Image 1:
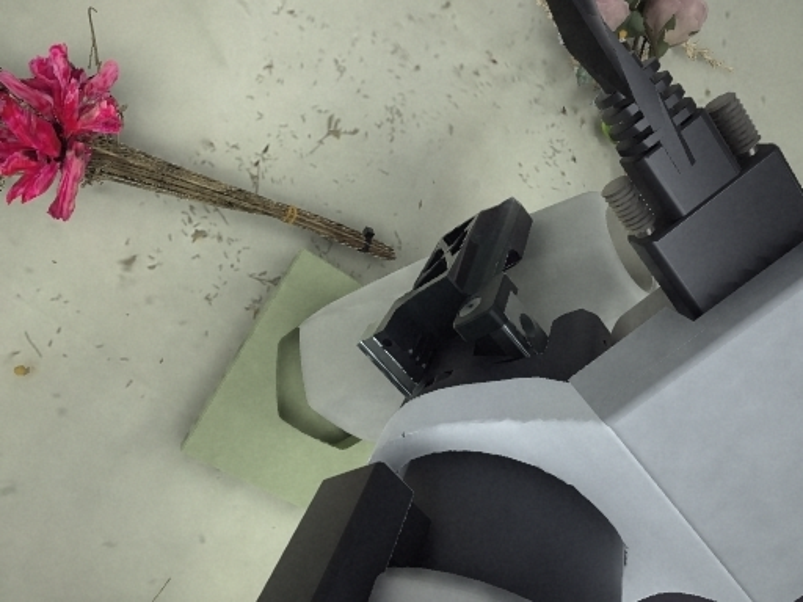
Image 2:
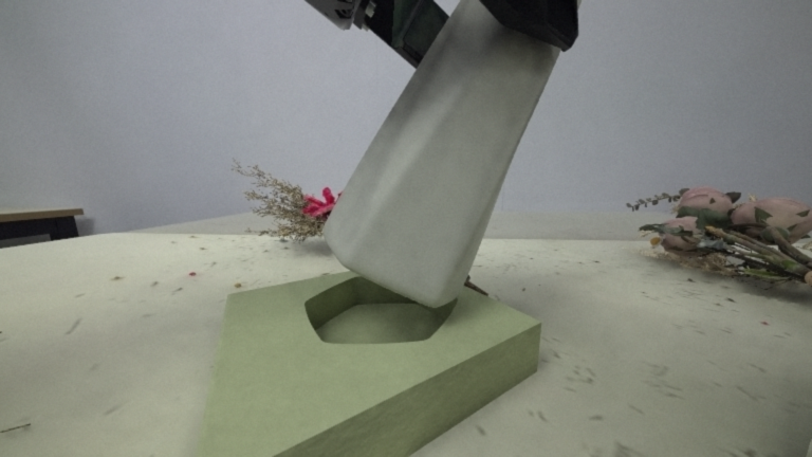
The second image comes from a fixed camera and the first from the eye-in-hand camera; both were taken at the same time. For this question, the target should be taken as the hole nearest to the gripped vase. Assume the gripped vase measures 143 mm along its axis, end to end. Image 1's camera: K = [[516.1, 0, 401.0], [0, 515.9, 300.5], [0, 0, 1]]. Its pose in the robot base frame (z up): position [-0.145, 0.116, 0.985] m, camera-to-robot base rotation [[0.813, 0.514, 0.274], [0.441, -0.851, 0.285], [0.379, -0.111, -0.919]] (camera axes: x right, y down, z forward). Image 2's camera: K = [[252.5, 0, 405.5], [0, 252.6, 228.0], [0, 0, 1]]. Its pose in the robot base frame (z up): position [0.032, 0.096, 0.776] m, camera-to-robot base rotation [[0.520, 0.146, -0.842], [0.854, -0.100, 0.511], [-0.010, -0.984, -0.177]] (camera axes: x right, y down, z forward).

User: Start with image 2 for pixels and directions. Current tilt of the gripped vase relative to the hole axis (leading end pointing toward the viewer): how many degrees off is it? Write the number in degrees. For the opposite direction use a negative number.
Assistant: 1
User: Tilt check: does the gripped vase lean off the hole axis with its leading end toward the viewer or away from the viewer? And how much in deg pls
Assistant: Toward, 1 degree
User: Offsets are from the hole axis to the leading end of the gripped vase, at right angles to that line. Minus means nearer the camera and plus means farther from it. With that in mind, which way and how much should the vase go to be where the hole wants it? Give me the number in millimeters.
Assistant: -2 mm
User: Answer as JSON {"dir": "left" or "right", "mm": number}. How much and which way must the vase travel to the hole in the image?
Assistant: {"dir": "left", "mm": 5}
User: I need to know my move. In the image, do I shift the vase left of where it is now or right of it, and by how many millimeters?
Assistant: Left of it, 5 mm
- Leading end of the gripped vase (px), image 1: (357, 367)
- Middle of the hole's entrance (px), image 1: (342, 375)
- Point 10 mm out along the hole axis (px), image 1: (348, 376)
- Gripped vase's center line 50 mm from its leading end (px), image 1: (428, 336)
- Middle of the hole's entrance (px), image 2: (381, 300)
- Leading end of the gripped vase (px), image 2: (390, 265)
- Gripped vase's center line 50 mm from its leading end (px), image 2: (436, 173)
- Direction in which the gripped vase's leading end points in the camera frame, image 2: [-0.44, 0.89, 0.11]
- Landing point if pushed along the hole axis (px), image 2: (391, 297)
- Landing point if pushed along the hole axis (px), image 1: (347, 366)
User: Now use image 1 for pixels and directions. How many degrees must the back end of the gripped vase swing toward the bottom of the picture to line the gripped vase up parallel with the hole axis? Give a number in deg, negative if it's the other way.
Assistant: 17
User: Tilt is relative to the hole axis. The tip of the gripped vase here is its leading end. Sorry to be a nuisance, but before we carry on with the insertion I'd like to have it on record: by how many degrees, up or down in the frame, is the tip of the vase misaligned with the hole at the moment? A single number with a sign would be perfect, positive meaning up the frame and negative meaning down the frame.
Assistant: -17°
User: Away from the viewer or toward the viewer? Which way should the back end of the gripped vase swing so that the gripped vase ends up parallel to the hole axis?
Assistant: Toward
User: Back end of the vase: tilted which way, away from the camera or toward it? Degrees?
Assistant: Away from the camera, 21°
